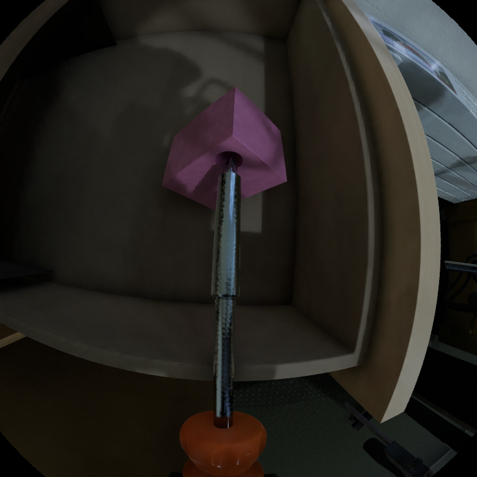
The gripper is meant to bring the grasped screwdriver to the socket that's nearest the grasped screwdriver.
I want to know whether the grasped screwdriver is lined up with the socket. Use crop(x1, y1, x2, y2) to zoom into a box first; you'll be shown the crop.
crop(180, 120, 280, 220)
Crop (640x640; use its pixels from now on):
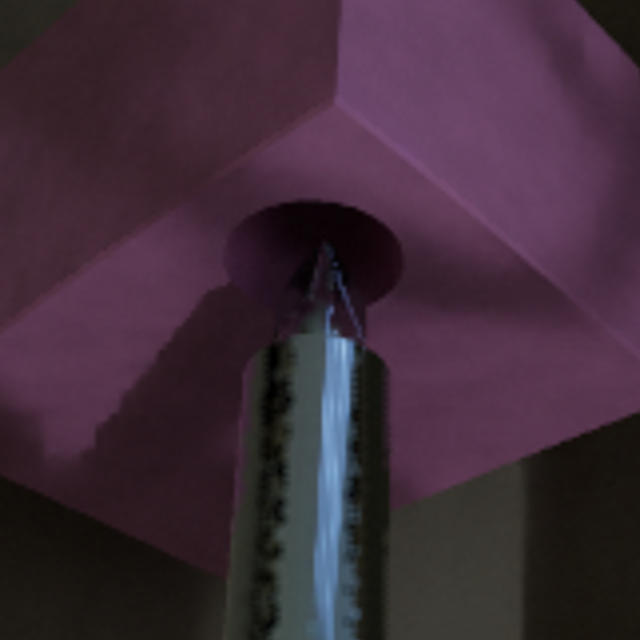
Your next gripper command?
Shift the grasped screwdriver 2.1 mm to the far side. Then slide it straight in.
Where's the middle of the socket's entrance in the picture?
[313, 261]
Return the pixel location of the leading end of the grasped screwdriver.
[324, 245]
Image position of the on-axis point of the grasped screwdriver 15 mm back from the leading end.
[315, 424]
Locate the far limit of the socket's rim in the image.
[310, 316]
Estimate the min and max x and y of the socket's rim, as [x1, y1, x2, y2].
[222, 200, 403, 316]
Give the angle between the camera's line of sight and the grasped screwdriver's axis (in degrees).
48
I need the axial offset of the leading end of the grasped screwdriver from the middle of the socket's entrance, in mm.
0.3
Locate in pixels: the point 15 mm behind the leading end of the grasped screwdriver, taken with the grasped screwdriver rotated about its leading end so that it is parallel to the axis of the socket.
[315, 425]
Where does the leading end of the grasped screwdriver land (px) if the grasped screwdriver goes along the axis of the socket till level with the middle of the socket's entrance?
[324, 242]
